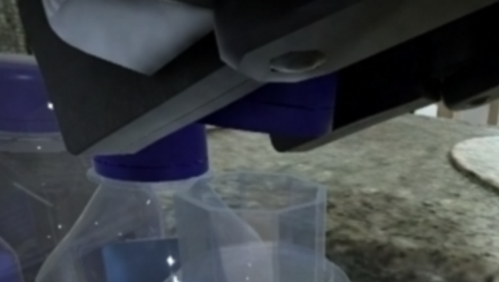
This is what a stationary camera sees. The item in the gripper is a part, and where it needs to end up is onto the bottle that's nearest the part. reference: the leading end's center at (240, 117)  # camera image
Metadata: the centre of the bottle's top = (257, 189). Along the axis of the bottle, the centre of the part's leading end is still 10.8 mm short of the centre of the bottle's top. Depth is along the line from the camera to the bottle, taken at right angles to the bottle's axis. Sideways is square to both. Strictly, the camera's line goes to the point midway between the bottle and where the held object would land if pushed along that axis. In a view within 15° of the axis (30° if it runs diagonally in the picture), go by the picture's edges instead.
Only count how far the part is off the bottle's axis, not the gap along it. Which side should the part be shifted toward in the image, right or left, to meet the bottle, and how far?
Right, 2.1 mm
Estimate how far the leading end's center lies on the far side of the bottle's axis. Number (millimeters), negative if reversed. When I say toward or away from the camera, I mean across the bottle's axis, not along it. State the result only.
4.9
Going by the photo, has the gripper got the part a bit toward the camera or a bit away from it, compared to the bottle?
A bit away from the camera, 4.9 mm.
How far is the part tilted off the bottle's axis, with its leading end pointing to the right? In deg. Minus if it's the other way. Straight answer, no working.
-5.3
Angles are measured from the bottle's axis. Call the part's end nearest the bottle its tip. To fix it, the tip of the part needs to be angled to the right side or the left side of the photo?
It needs to be angled to the right side.
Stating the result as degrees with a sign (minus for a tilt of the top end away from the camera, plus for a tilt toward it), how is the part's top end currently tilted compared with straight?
-2.2°
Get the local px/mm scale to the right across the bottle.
6.5
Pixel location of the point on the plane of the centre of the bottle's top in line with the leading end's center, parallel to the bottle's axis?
(243, 180)
